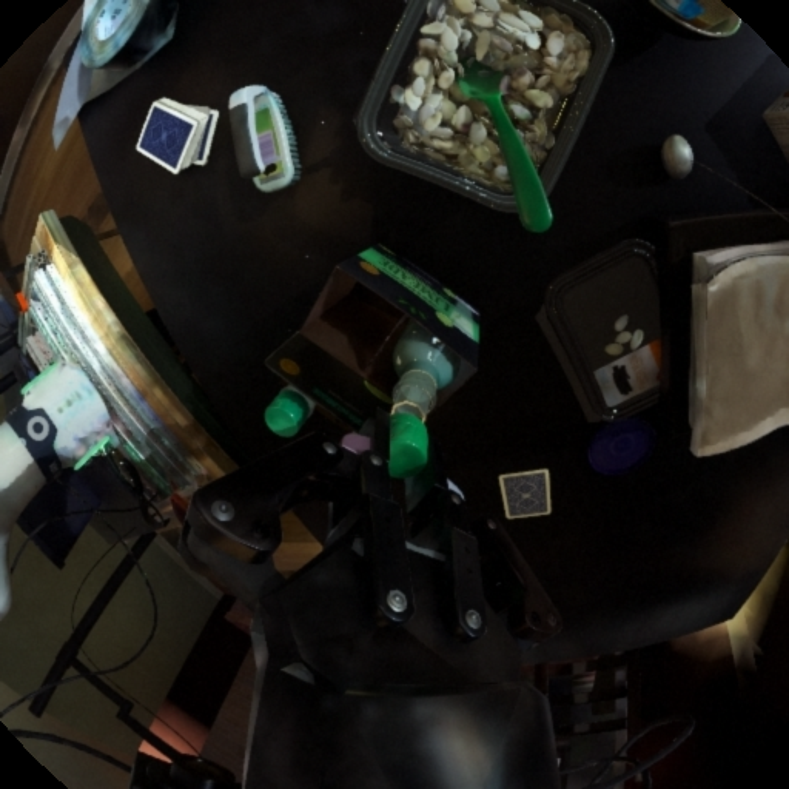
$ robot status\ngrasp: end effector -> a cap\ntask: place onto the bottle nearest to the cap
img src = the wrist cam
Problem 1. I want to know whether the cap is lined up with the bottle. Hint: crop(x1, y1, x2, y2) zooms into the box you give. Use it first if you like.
crop(330, 340, 490, 500)
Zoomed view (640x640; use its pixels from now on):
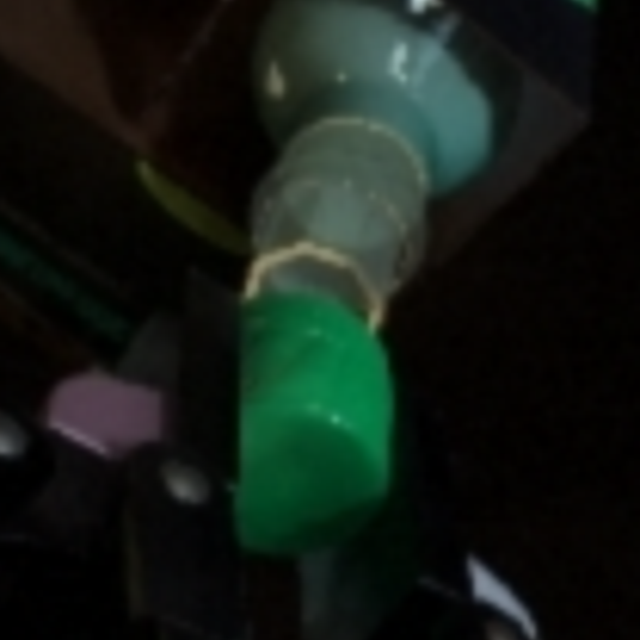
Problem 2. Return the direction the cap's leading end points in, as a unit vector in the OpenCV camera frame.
[0.07, -0.57, 0.82]
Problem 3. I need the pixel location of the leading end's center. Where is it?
(288, 371)
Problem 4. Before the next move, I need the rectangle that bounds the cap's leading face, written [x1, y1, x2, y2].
[190, 291, 388, 443]
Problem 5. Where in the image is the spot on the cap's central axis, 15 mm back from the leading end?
(281, 456)
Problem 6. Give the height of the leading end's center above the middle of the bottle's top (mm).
21 mm
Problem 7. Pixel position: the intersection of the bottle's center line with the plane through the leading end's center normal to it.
(280, 403)
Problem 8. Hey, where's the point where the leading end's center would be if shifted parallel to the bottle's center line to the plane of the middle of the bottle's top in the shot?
(321, 273)
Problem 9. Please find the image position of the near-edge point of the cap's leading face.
(314, 295)
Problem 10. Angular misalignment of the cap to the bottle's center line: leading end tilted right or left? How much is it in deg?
Left, 9°
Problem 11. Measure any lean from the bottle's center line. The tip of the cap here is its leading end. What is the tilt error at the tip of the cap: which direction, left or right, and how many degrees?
Left, 9°
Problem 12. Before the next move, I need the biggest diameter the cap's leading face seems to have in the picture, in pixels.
198 px
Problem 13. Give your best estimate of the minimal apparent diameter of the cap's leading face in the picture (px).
151 px
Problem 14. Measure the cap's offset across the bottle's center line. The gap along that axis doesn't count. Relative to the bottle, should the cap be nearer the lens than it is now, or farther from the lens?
Farther
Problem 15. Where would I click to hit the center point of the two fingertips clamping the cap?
(267, 395)
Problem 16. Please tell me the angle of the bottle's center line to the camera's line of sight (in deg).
37°
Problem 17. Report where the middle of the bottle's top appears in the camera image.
(312, 305)
